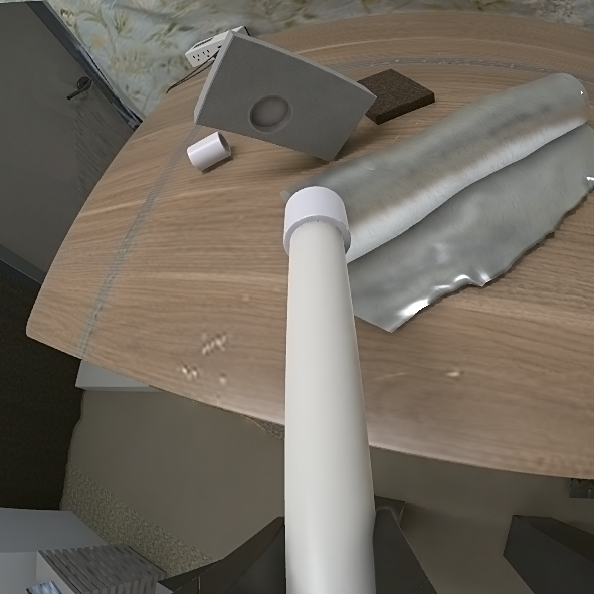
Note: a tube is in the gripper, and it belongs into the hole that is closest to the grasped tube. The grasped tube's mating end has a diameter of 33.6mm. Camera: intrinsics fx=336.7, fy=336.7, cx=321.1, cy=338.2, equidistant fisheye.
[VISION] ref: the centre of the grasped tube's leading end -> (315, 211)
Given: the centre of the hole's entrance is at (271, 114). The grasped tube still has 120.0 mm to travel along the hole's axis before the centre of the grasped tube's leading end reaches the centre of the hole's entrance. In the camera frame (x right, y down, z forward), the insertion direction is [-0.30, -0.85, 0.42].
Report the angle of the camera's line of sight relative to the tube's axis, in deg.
32
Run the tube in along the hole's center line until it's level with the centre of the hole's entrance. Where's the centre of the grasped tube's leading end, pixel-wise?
(272, 123)
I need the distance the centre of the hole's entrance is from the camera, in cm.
28.9 cm
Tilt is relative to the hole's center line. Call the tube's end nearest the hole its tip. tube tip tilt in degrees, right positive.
11
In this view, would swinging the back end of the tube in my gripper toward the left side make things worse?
Yes
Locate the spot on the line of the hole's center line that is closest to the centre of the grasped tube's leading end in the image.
(314, 200)
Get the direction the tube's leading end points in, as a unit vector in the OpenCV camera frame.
[-0.04, -0.80, 0.60]
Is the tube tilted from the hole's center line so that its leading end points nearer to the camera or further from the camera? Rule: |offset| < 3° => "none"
Further
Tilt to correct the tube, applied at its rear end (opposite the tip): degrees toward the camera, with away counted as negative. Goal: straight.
-15°
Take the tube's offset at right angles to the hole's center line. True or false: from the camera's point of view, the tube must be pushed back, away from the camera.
False
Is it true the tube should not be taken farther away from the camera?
Yes
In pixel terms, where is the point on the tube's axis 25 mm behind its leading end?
(316, 236)
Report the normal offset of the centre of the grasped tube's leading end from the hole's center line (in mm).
8.7
